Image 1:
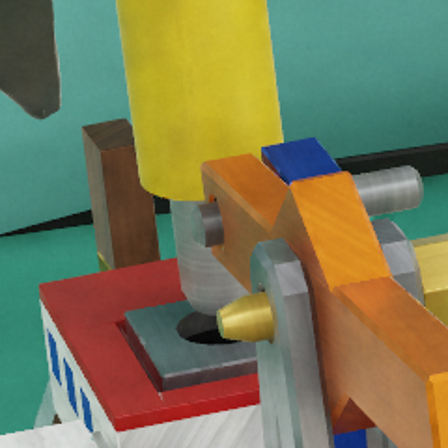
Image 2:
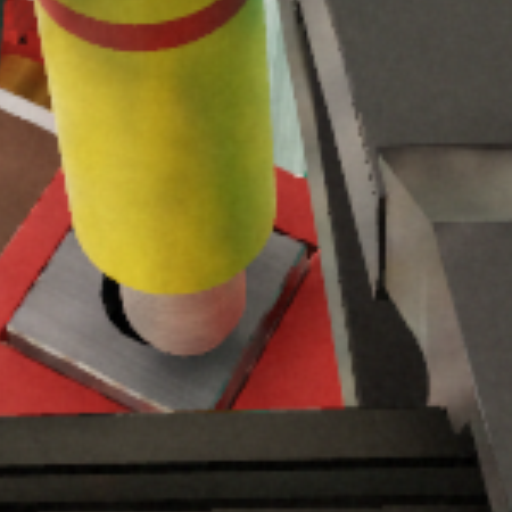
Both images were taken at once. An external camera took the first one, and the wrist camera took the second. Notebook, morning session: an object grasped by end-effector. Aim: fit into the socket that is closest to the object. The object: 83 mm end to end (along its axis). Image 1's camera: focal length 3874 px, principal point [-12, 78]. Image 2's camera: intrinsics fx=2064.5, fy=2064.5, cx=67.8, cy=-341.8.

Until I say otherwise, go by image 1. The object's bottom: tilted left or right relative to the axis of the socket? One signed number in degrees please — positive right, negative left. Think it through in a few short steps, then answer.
Bottom at [229, 300]
30 mm back along its center line: [205, 117]
If it were straight, that would be at [208, 116]
The difference has a component of 3.0 px left
At about 6.73 px/mm, that's 3.0 / 6.73 = 0.4 mm
Its tail end leans asin(0.4 / 30) = 1° that way, so its bottom points right
Answer: 1

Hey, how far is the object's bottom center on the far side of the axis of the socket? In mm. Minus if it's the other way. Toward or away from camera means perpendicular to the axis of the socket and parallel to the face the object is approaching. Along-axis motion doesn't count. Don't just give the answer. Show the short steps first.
Image 1: bottom at [229, 300], socket at [224, 324]
Image 2: bottom at [185, 309], socket at [164, 288]
Let g be the gap along the axis, d the offset away from image 1's camera, and s the offset to the right in image 1
s ≈ 1.1 mm
In image 1 it looks 3.6 mm out along the axis: 0.91 g + 0.4 d = 3.6
In image 2 it looks -2.5 mm out along the axis: 0.51 g - 0.64 d - 0.57 s = -2.5
Solving: g = 2.0 mm, d = 4.5 mm
Answer: 4.5
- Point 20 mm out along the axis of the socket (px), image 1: [210, 202]
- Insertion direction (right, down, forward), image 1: [0.12, 0.93, 0.34]
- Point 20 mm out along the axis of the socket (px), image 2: [150, 192]
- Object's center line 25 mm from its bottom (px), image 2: [171, 183]
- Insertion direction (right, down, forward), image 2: [0.10, 0.73, 0.67]
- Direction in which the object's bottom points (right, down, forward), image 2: [0.10, 0.74, 0.66]
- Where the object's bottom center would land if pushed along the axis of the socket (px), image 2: [186, 318]
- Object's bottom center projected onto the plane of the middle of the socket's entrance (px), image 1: [230, 311]
